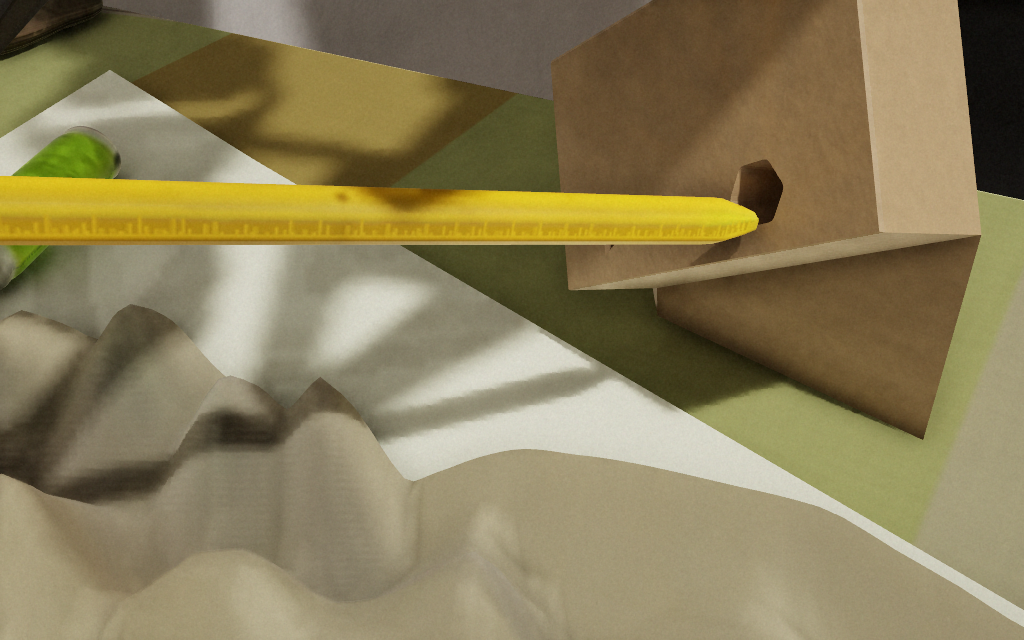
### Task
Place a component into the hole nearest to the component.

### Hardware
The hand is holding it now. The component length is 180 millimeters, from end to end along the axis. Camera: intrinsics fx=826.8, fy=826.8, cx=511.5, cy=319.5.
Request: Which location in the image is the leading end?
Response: (753, 221)
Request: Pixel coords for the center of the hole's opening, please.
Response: (755, 193)
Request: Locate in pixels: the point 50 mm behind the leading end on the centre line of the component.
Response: (474, 217)
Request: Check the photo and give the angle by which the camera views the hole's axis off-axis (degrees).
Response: 41°
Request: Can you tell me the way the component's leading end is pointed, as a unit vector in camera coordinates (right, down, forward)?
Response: [0.90, -0.04, 0.44]
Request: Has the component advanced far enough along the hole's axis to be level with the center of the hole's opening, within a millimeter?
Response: yes
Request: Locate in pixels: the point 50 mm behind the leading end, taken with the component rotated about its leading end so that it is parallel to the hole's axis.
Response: (492, 213)
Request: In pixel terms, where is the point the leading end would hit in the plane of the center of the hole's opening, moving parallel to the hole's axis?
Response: (757, 221)
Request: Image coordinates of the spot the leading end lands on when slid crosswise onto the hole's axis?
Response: (752, 193)
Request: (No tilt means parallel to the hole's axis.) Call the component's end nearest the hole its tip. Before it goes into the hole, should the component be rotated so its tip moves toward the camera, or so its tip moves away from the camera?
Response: It should be rotated so its tip moves away from the camera.
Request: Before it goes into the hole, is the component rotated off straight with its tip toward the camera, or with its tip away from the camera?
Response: It's rotated with its tip toward the camera.
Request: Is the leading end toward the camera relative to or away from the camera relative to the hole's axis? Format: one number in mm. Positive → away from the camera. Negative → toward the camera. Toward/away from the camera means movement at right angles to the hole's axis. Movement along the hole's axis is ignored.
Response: -0.7
